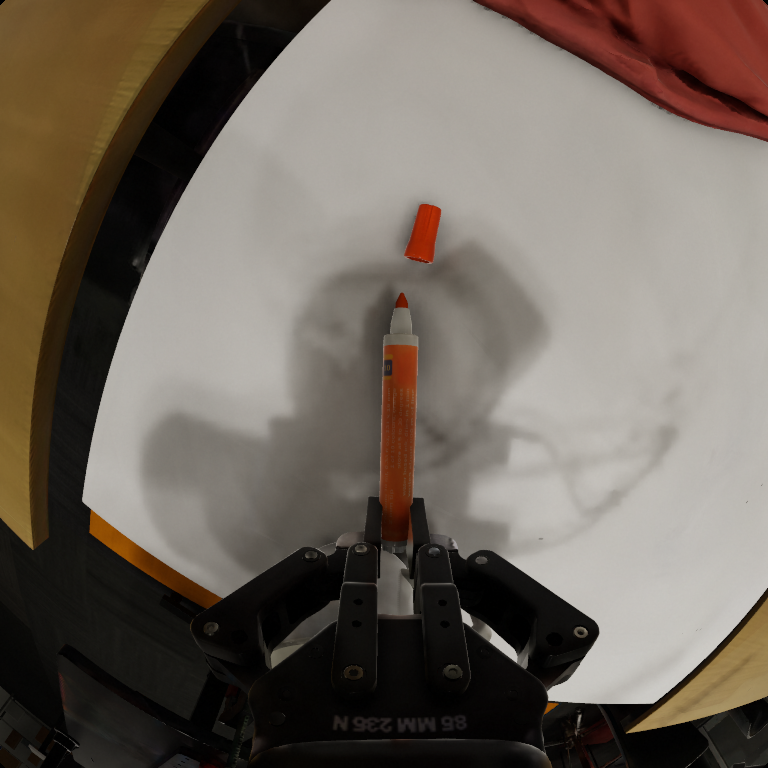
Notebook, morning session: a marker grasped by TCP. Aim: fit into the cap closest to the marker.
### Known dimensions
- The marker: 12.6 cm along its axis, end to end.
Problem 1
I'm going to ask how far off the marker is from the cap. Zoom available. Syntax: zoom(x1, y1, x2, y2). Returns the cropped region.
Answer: zoom(350, 220, 480, 350)
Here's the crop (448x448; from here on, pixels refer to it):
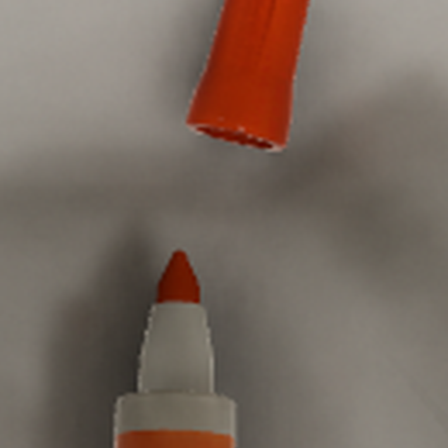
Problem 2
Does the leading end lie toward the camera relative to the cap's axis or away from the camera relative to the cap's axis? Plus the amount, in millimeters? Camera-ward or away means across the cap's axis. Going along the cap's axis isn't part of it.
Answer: Can't tell exactly from this view: somewhere between 12.0 mm toward and 5.0 mm away. I'd look again from closer, or from another side.
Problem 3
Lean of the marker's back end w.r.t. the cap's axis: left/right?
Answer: Right
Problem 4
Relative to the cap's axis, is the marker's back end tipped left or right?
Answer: Right
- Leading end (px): (179, 248)
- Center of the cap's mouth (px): (235, 137)
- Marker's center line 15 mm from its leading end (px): (177, 352)
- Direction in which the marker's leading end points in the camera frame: [0.03, -1.00, 0.04]
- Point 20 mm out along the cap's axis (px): (203, 272)
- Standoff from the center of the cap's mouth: 17.6 mm
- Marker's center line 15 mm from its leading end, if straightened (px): (155, 352)
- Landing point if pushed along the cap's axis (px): (207, 128)
